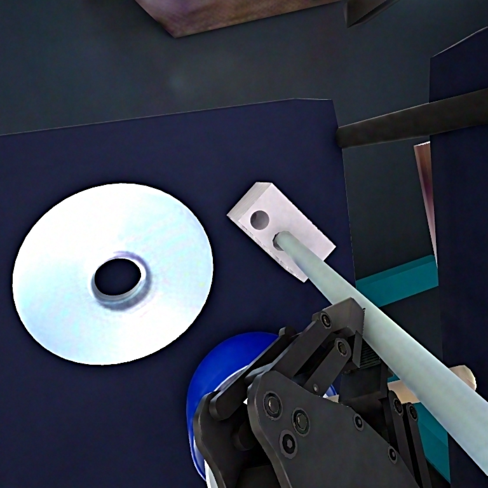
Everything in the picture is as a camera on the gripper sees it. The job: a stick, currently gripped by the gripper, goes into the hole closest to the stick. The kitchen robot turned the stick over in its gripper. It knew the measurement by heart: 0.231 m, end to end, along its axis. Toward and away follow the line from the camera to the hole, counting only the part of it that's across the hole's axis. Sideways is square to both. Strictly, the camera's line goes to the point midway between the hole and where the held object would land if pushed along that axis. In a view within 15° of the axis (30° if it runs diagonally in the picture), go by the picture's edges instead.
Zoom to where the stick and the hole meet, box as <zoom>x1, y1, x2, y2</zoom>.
<zoom>250, 180, 350, 280</zoom>
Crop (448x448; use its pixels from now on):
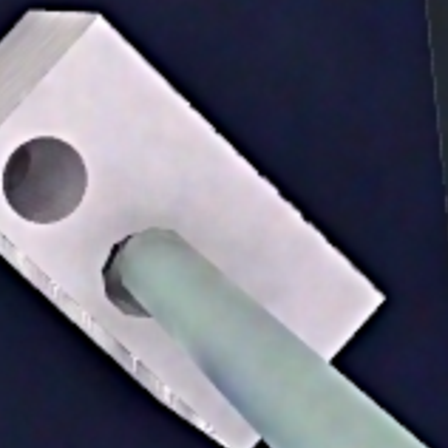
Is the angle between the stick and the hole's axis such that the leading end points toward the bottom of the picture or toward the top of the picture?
Up
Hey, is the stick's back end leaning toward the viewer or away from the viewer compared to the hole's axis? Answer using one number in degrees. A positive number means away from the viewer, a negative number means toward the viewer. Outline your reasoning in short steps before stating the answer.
If it were straight, the stick would be seen about 20° from end-on
It's seen about 18° from end-on
Its back end leans 20 - 18 = 2° toward the viewer, so its leading end points away from the viewer
So: -2
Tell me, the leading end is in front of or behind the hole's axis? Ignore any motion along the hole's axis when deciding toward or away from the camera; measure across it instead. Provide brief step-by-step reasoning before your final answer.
Leading end at (155, 264), hole at (144, 274)
Gap along the axis ≈ 6.7 mm
Pushed straight in, it lands at (143, 258)
Its miss has a component of 7.7 px toward the viewer
Scale that way ≈ 5.54 px/mm
Offset = 7.7 / 5.54 = 1.4 mm
So: In front
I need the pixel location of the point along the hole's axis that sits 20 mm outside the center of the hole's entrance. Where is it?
(182, 293)
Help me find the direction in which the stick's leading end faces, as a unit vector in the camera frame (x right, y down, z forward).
[-0.13, -0.23, 0.96]
